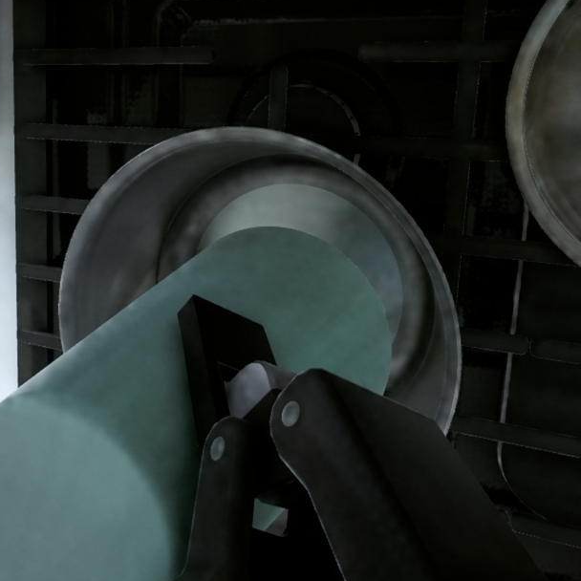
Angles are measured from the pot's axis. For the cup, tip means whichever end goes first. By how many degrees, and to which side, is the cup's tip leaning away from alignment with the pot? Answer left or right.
2 degrees, right
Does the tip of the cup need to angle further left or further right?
Further left
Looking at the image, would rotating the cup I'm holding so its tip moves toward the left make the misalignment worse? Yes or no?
No
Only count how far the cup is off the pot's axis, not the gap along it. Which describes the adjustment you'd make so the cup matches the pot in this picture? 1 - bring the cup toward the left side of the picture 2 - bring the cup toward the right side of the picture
1
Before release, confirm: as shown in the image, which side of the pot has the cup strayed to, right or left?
Right
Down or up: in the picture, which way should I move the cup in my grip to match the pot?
down
